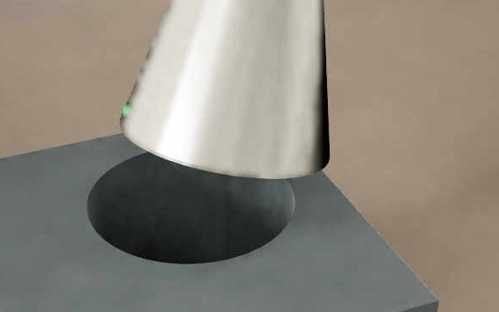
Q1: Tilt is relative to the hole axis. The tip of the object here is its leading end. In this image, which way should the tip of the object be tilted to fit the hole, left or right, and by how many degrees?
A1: Right, 10.7 degrees
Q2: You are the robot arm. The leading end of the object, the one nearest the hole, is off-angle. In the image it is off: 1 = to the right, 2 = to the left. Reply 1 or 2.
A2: 2
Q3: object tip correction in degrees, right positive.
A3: 10.7
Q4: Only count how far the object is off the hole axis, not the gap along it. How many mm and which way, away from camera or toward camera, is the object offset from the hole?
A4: 3.5 mm toward the camera.
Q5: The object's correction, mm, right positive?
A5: -6.8 mm
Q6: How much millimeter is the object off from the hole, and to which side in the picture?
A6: 6.8 mm to the right
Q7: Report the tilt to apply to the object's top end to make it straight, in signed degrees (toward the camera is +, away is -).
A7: +13.3°
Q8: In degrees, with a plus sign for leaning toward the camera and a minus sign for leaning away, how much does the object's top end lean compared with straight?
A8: -13.3°
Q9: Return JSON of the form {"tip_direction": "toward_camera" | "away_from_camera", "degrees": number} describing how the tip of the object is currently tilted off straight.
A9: {"tip_direction": "toward_camera", "degrees": 13.3}
